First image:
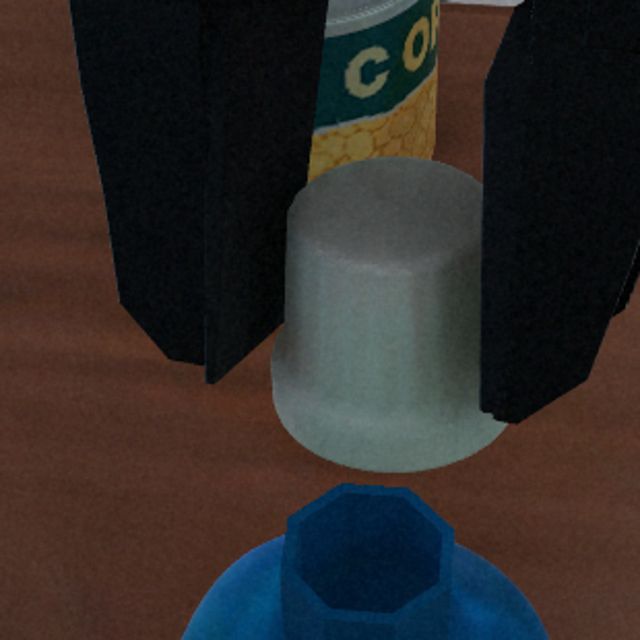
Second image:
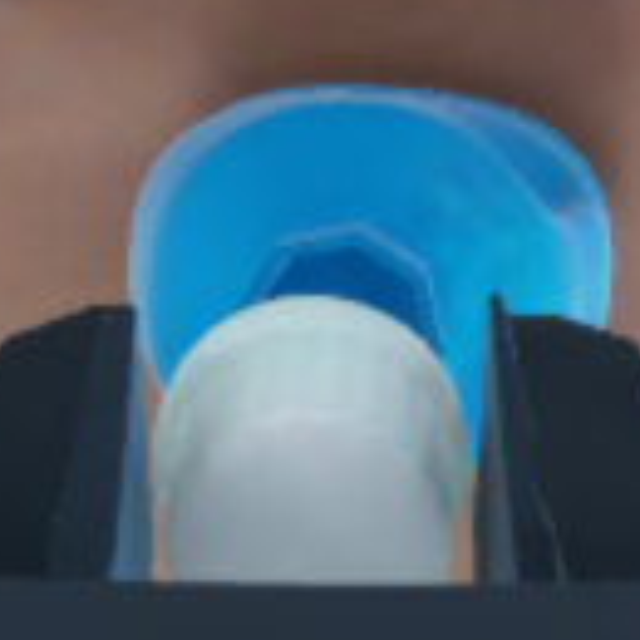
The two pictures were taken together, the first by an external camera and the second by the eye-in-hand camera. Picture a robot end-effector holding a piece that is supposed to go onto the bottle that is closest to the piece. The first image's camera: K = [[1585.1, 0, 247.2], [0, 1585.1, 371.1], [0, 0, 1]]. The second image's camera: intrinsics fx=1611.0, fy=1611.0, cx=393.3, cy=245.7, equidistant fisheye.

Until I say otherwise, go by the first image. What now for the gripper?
Tilt the piece's rear end 7.7° towards the camera, pivoting on its leading end. Shift the piece 2.8 mm left and 5.6 mm towards the camera. Then push it straight on.
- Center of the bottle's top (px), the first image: (368, 551)
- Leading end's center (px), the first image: (395, 395)
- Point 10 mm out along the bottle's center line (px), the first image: (368, 495)
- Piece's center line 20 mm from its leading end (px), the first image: (392, 239)
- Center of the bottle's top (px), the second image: (337, 336)
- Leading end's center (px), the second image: (311, 441)
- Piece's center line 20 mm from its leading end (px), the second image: (308, 529)
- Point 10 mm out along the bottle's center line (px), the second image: (330, 351)
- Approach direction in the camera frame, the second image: [0.02, -0.08, 1.00]
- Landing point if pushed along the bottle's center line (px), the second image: (326, 399)
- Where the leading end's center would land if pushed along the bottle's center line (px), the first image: (392, 512)
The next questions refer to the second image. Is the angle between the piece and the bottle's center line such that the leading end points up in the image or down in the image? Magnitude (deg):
Up, 7.0°
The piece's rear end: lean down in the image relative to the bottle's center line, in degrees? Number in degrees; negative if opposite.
7.0
